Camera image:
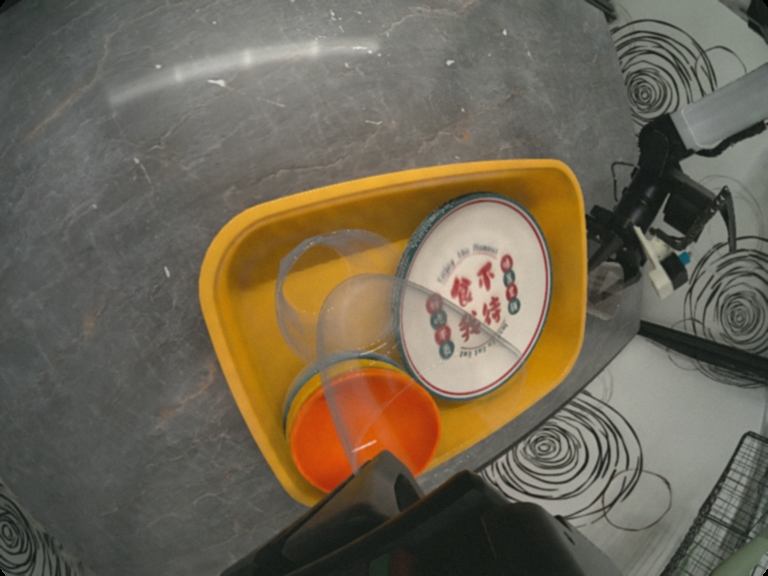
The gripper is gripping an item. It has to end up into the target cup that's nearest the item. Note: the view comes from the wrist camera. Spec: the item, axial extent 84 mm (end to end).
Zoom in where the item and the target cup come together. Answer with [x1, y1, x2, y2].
[230, 170, 530, 470]
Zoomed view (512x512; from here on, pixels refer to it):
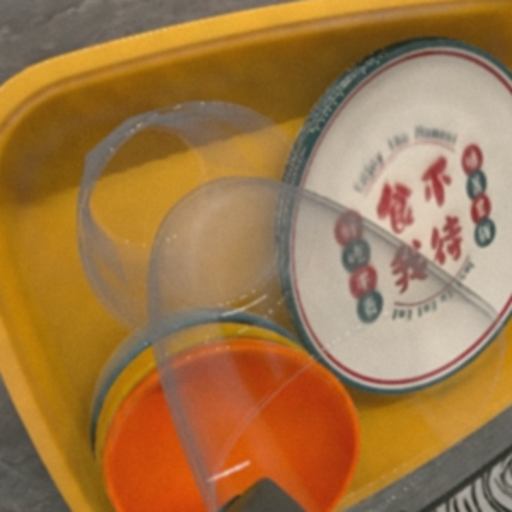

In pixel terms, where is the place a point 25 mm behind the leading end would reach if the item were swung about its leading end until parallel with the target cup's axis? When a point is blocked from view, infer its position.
[257, 268]

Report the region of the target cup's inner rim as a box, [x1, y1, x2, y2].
[85, 107, 312, 342]

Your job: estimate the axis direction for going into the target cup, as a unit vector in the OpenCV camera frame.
[-0.43, -0.19, 0.88]

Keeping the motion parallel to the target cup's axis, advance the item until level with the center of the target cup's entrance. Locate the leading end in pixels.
[214, 237]

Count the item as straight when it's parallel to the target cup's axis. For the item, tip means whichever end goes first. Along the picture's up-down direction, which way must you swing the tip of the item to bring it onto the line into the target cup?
Downward

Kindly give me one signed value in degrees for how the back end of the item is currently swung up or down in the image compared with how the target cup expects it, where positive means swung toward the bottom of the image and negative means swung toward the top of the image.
+14.8°

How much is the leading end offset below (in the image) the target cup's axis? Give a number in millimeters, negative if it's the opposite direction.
3

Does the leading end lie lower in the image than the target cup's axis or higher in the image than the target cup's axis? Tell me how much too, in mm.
Lower, 3 mm

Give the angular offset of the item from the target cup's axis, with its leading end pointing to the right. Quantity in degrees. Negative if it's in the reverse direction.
-0.7

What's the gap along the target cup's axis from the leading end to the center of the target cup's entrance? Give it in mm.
9 mm

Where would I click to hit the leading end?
[224, 244]

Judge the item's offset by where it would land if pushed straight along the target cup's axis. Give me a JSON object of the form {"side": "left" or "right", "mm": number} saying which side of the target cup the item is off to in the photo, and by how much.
{"side": "right", "mm": 3}

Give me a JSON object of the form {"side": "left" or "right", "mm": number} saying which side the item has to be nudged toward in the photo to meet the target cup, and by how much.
{"side": "left", "mm": 3}

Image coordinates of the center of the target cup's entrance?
[207, 230]
